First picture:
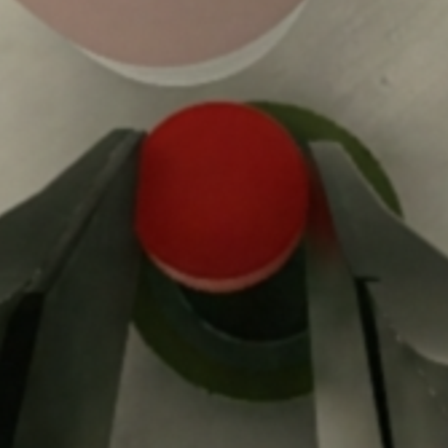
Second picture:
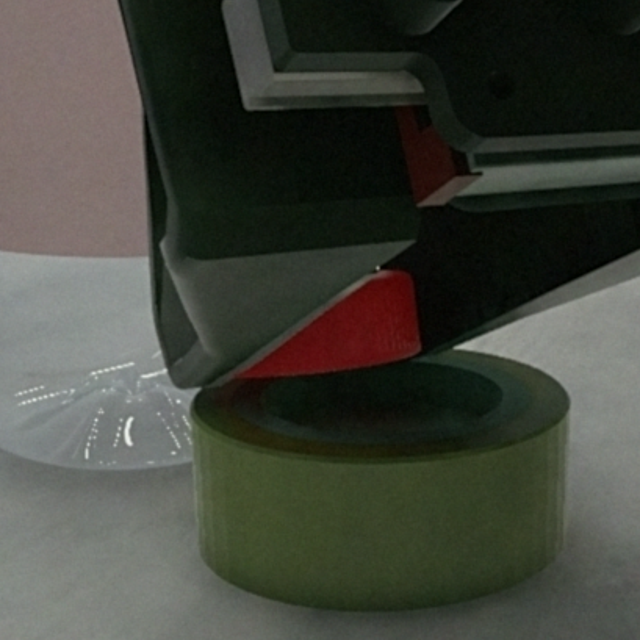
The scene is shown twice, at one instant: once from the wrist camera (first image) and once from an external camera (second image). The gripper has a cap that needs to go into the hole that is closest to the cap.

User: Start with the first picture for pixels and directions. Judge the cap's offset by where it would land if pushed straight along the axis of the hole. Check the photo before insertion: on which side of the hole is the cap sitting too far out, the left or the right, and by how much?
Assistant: The left, 7 mm
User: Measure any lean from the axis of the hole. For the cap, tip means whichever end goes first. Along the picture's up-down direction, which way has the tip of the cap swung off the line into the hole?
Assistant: Downward
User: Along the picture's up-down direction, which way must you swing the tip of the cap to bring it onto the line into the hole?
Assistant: Upward
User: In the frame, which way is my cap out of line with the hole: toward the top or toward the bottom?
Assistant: top
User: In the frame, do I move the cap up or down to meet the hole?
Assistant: down
